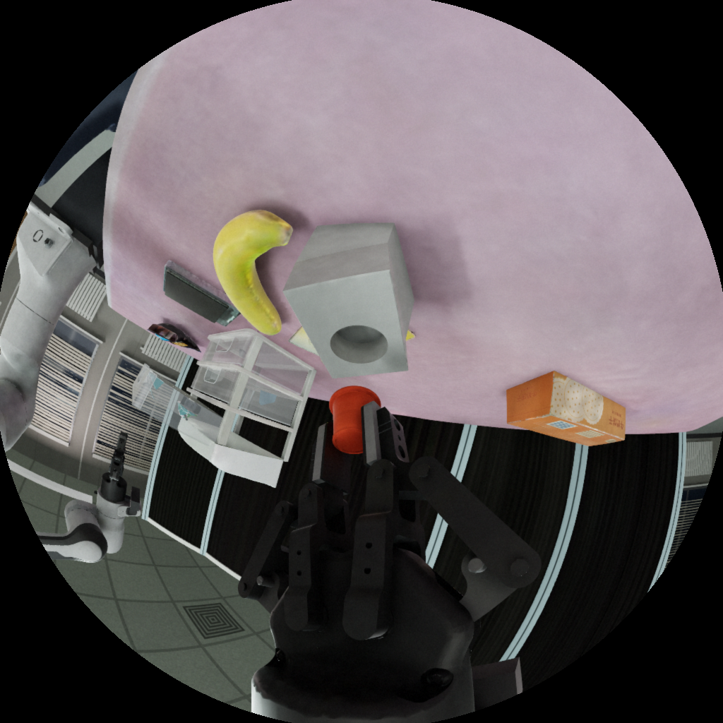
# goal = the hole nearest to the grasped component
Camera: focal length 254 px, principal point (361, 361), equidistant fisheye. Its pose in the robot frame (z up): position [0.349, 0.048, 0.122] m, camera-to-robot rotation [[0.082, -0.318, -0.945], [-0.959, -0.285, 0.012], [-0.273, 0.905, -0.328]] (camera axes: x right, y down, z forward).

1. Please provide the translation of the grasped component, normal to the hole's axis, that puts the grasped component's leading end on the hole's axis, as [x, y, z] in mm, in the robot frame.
[20.6, 2.4, -6.5]

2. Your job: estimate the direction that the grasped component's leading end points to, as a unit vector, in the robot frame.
[-0.61, 0.15, -0.78]

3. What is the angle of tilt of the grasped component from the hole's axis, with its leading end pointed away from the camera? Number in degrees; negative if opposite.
19

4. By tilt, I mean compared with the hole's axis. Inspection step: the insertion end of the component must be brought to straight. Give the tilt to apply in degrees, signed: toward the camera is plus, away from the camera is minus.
19°

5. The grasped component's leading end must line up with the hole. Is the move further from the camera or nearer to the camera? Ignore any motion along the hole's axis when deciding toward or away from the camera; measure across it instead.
nearer

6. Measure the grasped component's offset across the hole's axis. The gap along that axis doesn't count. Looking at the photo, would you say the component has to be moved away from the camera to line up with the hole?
No

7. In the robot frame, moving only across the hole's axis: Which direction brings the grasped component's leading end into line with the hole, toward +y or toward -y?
+y

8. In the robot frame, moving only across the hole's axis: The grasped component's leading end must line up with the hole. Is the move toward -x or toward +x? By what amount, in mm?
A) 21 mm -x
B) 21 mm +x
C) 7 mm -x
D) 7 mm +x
B

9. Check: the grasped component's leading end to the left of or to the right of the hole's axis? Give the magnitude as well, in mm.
0 mm

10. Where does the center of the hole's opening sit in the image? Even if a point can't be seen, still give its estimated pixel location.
(359, 346)

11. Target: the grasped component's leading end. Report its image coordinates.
(355, 405)

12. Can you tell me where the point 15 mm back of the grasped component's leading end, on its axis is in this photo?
(354, 423)

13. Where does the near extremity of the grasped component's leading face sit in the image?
(356, 385)

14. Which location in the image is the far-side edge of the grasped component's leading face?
(354, 422)

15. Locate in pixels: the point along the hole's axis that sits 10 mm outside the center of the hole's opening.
(358, 359)

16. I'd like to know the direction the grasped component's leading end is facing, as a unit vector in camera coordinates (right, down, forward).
[0.02, -0.56, 0.83]

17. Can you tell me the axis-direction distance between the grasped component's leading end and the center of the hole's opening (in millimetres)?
28

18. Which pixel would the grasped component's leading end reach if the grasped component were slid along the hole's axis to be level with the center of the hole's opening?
(357, 367)

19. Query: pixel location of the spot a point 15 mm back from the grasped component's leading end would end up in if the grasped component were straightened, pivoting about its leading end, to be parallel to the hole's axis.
(353, 428)

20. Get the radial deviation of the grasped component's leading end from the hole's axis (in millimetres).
22

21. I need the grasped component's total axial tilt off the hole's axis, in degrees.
19
